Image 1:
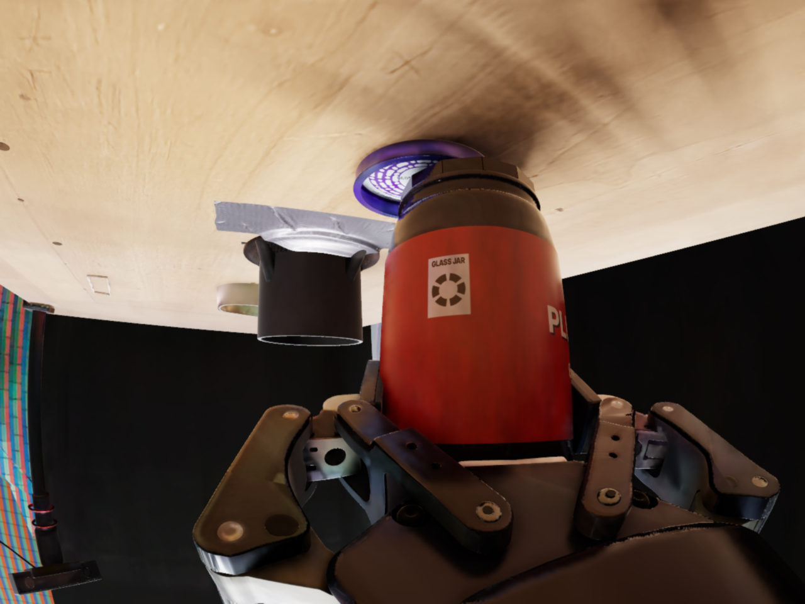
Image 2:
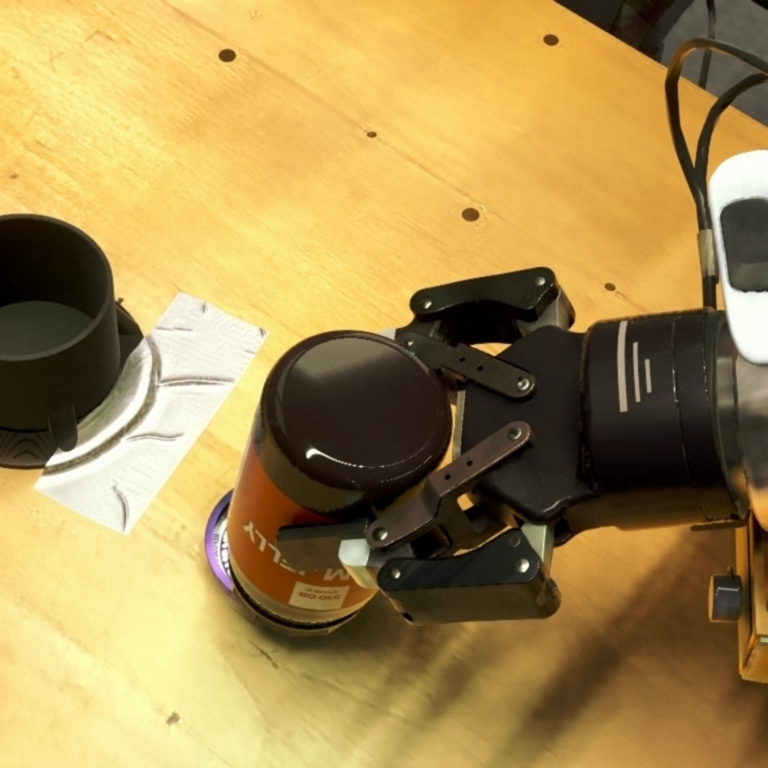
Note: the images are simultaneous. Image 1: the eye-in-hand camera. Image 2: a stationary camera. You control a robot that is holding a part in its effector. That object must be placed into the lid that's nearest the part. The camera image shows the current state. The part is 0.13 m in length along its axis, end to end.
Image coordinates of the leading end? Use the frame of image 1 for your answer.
(468,196)

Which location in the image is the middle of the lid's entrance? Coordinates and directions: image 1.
(424,192)

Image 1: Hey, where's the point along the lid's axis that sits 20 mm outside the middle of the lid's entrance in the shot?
(425,232)

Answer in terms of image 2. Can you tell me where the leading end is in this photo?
(298,574)

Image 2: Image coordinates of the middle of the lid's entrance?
(282,539)

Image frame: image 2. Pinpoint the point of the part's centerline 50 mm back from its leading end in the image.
(321,513)

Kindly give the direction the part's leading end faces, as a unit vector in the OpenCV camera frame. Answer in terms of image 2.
[-0.22, 0.57, 0.80]

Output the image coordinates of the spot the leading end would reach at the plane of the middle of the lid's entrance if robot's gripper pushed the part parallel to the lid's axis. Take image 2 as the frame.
(298,580)

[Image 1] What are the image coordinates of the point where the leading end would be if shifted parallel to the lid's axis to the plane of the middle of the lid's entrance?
(467,184)

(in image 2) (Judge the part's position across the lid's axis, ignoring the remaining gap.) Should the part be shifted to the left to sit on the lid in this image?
Yes

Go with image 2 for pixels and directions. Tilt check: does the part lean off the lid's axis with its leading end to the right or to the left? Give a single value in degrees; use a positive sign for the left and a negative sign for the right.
8

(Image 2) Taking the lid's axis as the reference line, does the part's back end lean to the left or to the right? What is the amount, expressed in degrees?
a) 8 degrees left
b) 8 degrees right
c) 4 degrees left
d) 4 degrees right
b

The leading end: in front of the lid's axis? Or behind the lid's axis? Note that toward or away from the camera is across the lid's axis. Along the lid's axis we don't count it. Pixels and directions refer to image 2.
In front

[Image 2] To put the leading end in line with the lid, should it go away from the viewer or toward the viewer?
Away

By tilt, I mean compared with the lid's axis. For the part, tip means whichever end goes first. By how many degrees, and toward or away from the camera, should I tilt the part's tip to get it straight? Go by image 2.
2 degrees, away from the camera.

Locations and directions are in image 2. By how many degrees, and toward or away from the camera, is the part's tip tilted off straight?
2 degrees, toward the camera.

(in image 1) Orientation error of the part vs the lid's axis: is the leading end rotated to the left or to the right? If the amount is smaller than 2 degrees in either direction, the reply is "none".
none

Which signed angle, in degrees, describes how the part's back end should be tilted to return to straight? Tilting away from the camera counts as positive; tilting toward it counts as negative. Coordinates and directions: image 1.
+8°

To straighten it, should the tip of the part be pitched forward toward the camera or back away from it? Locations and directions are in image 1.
The tip should be pitched forward toward the camera.
